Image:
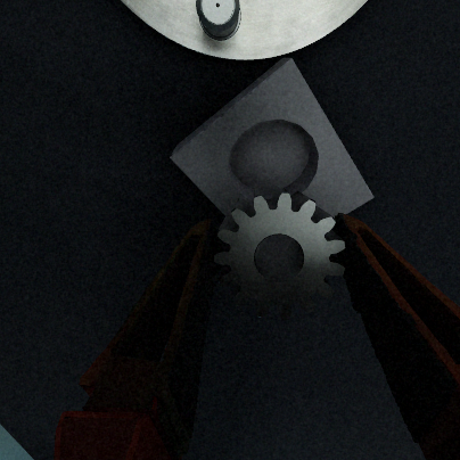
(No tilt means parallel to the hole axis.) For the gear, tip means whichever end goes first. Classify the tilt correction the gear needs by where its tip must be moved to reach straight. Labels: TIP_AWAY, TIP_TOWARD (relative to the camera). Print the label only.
TIP_TOWARD
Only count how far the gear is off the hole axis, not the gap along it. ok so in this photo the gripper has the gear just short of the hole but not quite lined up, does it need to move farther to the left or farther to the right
farther to the right
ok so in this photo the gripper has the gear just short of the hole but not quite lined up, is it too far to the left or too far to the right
too far to the left
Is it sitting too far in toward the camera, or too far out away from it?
Too far out away from it
